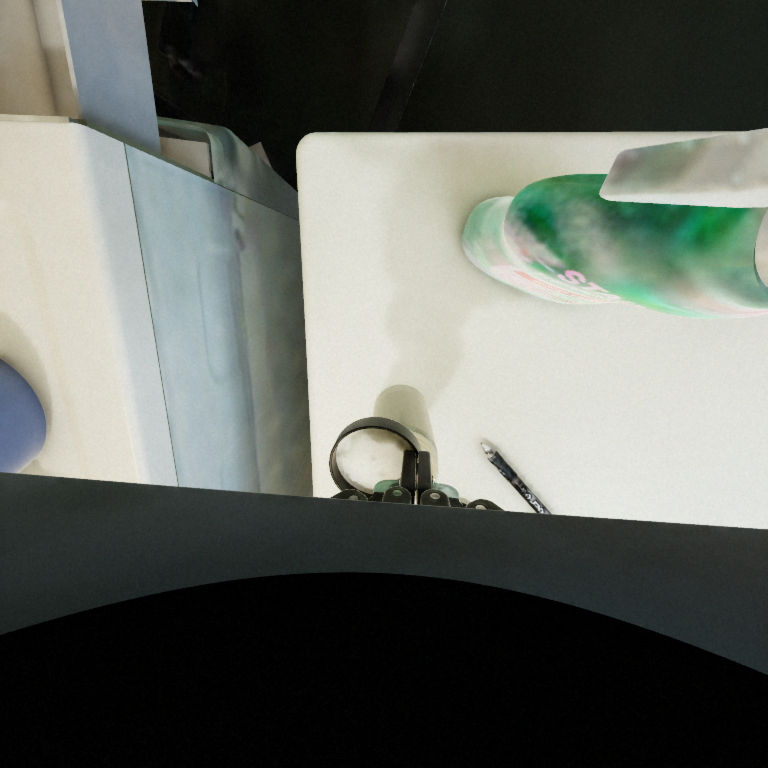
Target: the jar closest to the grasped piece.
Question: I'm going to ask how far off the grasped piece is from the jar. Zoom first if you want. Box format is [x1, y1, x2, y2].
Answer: [290, 330, 530, 570]
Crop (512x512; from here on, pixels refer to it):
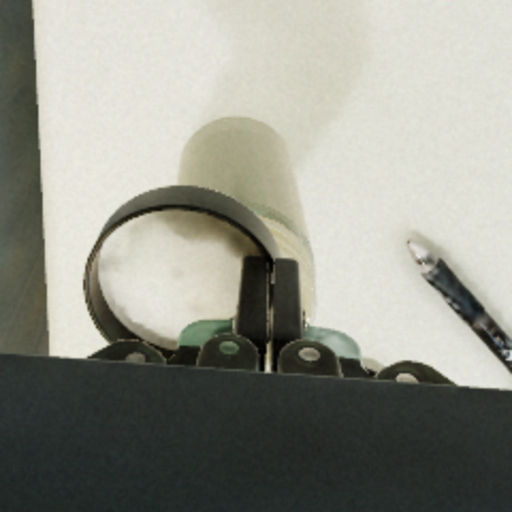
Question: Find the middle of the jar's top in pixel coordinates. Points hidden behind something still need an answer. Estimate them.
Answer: (240, 307)
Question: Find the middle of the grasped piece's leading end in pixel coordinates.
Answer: (188, 269)
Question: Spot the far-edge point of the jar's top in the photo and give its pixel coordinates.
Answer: (238, 372)
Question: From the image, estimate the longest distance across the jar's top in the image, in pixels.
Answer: 153
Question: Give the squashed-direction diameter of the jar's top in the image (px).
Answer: 132
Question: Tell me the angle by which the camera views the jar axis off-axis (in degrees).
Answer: 32
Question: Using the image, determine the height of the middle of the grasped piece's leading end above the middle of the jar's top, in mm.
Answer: 7.6
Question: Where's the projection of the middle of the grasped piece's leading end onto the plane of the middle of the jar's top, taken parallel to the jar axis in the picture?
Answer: (189, 256)
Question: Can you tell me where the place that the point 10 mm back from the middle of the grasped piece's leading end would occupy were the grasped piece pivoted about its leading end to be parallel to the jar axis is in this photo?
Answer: (186, 289)
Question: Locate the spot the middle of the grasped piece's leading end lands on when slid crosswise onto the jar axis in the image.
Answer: (240, 322)
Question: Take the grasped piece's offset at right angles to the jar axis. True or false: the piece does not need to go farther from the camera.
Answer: False
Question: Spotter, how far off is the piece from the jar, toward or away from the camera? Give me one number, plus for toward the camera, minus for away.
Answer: +16.1 mm
